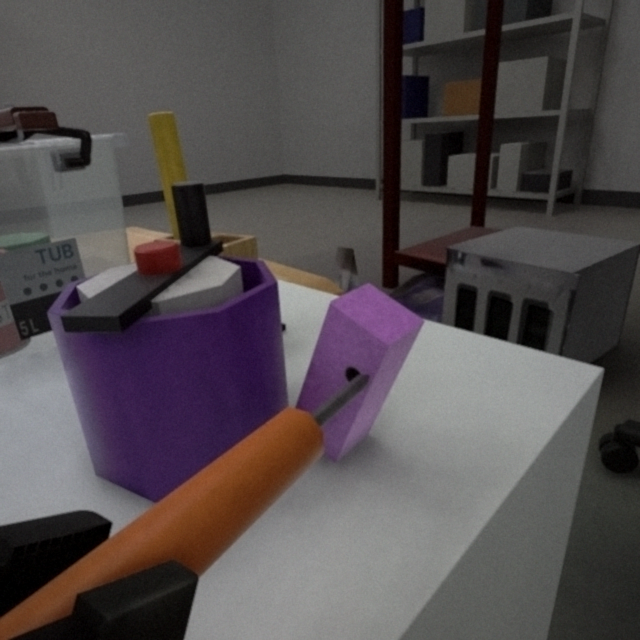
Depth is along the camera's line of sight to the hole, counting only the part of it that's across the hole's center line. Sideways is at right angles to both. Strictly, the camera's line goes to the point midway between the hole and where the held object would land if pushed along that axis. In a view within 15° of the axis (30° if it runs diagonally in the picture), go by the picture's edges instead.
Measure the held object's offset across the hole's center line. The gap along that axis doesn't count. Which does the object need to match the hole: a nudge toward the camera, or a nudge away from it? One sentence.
It needs a nudge away from the camera.
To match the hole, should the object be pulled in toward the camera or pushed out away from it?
Pushed out
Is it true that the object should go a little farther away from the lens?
Yes
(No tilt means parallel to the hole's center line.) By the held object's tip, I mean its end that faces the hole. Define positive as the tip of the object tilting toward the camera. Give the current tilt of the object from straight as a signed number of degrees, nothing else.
-11
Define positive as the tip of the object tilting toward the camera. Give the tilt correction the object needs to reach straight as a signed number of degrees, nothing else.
11
